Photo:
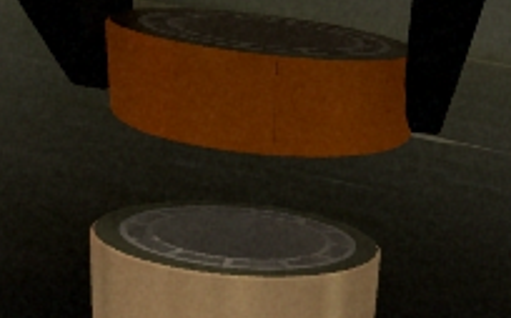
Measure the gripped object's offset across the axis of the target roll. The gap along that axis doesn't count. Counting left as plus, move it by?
3 mm
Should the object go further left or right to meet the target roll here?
left
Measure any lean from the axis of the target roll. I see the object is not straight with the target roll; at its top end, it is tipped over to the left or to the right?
It is tipped to the left.
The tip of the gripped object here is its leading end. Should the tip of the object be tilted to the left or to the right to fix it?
The tip should be tilted to the left.
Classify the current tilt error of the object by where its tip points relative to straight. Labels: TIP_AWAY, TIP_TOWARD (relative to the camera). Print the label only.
TIP_AWAY
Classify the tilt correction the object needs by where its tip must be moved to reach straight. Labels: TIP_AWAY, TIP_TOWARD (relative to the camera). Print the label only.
TIP_TOWARD
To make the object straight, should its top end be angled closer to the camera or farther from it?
It should be angled farther from the camera.
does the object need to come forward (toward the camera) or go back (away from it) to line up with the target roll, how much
forward, 3 mm
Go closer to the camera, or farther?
Closer.
